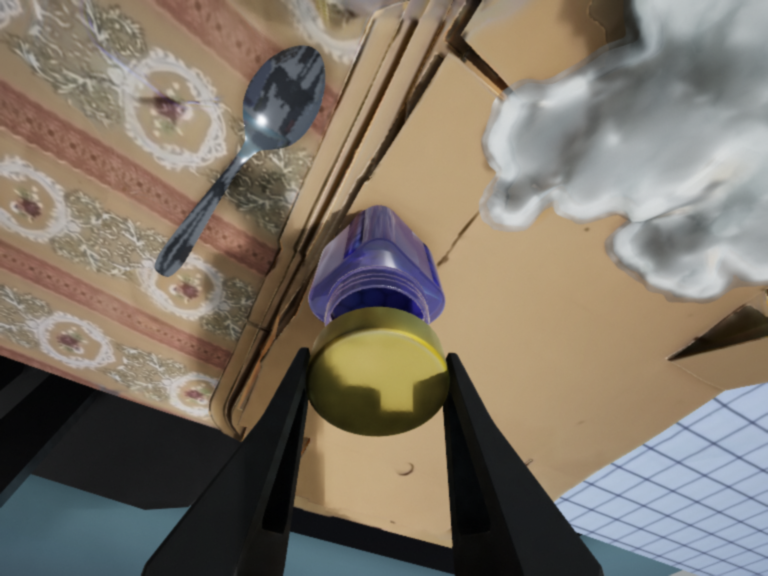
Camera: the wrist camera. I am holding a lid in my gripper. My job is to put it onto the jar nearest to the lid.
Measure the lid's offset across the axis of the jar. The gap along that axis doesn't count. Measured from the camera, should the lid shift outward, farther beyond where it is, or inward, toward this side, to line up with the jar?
Outward
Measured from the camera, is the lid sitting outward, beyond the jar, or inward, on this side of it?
Inward
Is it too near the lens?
Yes
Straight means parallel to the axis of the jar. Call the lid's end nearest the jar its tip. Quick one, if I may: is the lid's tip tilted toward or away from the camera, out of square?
Away
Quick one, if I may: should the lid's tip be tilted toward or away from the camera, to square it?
Toward
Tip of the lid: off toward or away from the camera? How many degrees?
Away, 3.0°
